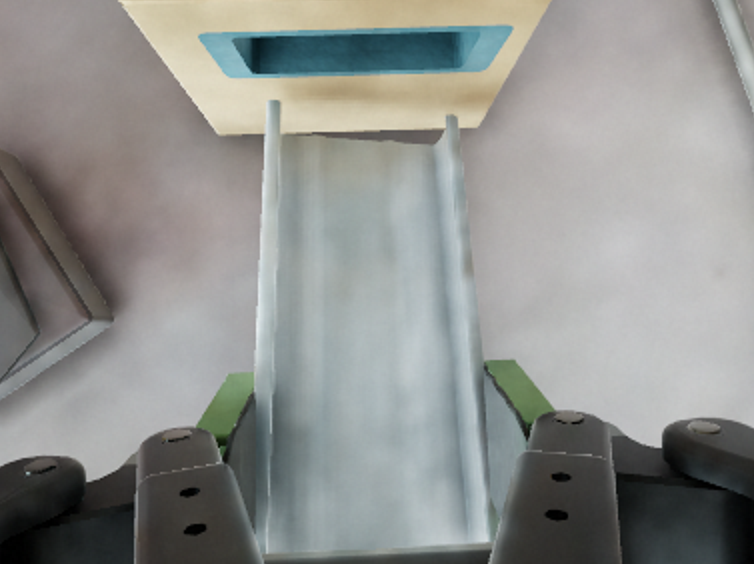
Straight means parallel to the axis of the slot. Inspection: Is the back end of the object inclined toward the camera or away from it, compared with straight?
The back end is inclined 14° toward the camera.

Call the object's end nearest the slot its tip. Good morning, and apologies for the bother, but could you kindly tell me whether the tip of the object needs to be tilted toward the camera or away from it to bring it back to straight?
Toward

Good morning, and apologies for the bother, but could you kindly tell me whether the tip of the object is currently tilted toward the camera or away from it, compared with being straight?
Away

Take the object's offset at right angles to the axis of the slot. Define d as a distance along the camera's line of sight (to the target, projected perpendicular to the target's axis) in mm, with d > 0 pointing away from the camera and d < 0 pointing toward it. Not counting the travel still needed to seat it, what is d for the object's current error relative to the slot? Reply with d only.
24.1

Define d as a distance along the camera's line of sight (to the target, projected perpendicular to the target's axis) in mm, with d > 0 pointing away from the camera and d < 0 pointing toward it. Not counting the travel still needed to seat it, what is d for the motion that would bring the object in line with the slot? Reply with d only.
-24.1

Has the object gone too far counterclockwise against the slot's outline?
No

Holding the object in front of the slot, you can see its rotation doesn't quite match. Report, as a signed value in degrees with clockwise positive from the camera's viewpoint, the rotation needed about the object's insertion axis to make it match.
-11 degrees

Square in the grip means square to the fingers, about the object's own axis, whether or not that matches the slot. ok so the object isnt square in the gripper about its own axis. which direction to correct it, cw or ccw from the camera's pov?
ccw

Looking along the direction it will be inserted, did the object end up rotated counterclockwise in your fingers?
No

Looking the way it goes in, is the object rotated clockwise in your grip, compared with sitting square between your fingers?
Yes
